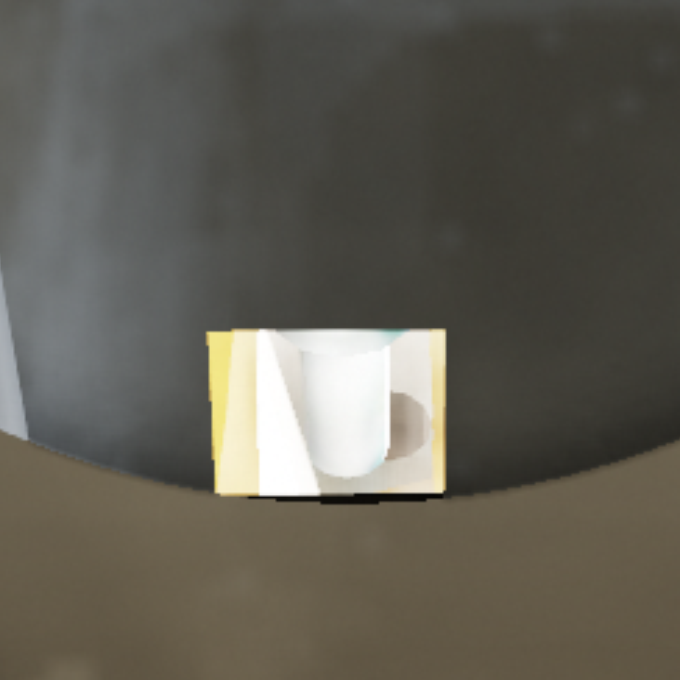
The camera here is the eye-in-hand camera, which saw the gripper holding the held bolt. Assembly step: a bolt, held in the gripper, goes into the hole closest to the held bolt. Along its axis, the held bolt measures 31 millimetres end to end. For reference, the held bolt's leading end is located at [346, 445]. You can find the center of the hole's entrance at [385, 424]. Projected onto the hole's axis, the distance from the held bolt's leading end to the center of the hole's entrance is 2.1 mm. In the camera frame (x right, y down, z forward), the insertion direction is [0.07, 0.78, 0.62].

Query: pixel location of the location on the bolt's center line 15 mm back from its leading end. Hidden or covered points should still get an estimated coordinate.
[344, 361]

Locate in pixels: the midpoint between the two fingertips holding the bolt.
[340, 241]

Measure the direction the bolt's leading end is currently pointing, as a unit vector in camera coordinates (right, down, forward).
[0.05, 0.81, 0.59]

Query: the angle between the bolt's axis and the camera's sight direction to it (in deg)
43°

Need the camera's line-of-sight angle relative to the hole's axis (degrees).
42°

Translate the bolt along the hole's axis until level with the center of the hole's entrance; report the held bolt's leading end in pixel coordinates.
[347, 456]

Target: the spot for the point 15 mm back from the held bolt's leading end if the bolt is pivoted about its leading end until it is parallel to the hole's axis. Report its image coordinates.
[341, 364]

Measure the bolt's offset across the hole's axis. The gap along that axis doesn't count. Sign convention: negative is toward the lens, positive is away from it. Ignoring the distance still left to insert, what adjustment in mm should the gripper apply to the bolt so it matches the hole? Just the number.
5

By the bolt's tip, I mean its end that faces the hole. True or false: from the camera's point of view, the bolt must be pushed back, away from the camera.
True

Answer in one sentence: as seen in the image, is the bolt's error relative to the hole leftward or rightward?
Its error is leftward.

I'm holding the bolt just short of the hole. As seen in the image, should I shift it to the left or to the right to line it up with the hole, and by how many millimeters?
To the right, 5 mm

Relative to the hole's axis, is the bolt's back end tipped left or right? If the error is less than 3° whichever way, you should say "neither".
neither

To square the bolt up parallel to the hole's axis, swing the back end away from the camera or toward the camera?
toward

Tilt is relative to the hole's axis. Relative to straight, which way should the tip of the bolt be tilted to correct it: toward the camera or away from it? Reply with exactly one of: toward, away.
away
